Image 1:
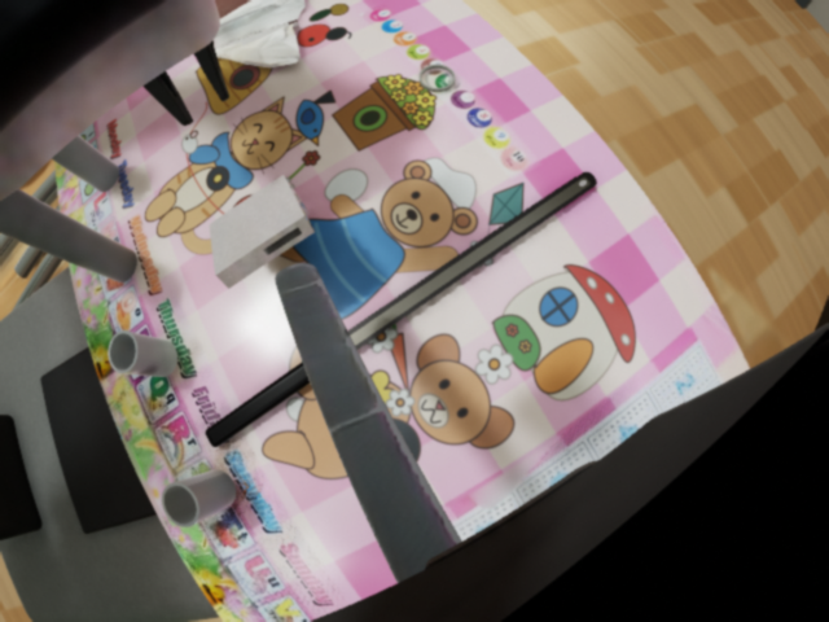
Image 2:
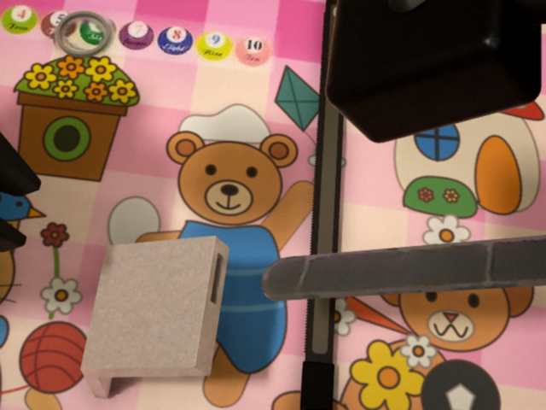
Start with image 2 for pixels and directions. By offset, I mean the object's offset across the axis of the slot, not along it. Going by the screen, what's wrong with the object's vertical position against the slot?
It's low
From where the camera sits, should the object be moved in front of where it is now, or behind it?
in front
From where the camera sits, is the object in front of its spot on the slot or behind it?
behind
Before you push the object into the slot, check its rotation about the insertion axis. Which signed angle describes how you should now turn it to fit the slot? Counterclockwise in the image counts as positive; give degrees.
+19.5°
